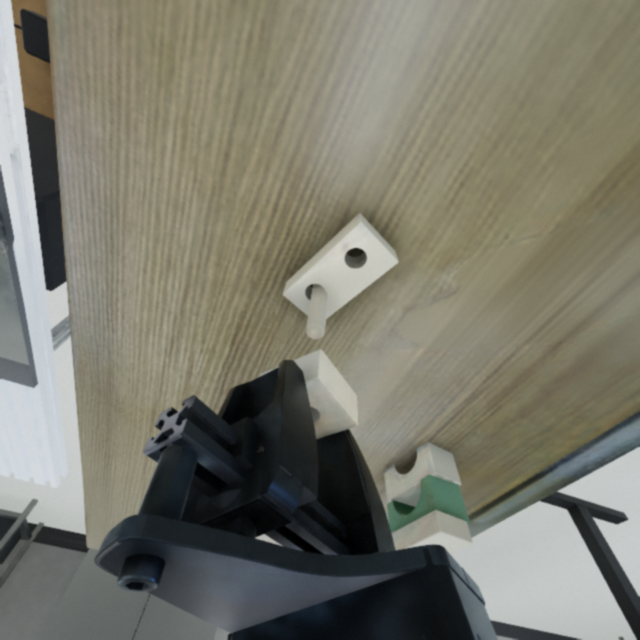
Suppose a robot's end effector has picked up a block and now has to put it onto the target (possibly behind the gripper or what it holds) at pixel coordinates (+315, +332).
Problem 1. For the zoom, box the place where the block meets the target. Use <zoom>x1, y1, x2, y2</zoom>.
<zoom>230, 320, 390, 480</zoom>
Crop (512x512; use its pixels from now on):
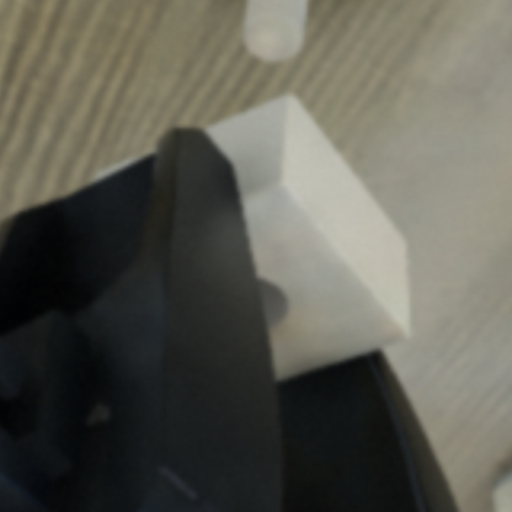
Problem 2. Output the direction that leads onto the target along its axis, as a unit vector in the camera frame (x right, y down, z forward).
[0.06, -0.58, 0.81]
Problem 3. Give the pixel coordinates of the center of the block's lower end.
(255, 207)
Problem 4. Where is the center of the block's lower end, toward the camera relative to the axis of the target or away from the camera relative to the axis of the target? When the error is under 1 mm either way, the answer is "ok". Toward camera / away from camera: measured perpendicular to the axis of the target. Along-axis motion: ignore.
Away
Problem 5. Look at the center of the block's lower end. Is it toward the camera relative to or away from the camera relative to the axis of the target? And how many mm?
4.8 mm away
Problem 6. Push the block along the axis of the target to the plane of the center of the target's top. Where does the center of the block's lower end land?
(271, 65)
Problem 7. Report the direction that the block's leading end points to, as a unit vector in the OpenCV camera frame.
[0.06, -0.58, 0.81]
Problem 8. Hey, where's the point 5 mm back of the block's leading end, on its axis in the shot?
(251, 237)
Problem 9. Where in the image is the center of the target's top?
(272, 40)
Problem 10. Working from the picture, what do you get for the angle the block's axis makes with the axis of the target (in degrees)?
0.1
